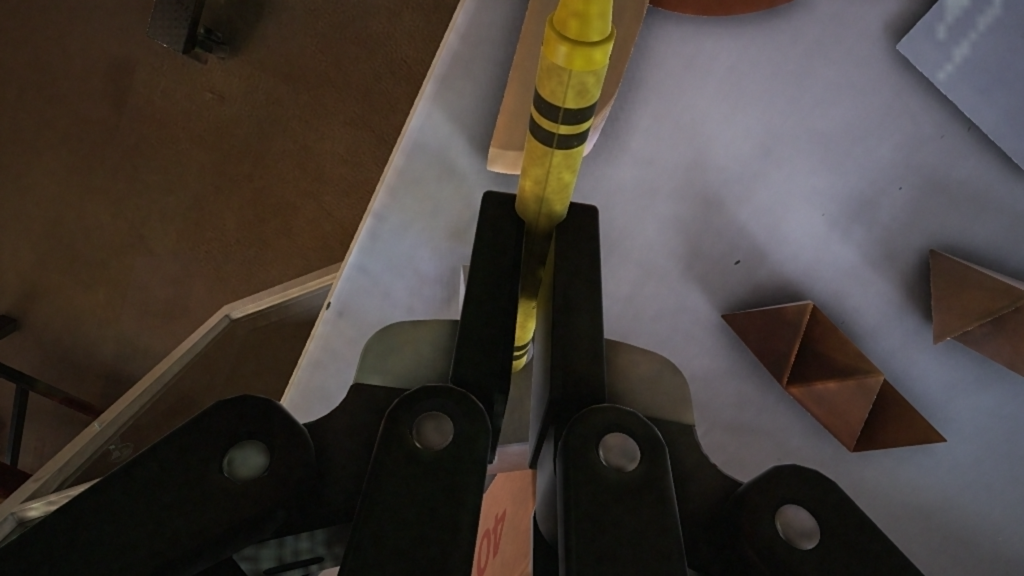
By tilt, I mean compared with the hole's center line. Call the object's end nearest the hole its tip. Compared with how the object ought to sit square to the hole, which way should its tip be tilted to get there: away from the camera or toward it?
Away from the camera
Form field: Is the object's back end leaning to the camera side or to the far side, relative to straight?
The back end leans 4° to the far side.
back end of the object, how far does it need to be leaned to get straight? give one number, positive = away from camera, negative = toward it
-4°
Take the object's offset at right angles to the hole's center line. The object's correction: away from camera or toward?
Away from the camera.
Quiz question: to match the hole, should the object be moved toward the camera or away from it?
Away from it
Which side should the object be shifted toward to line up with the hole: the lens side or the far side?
the far side
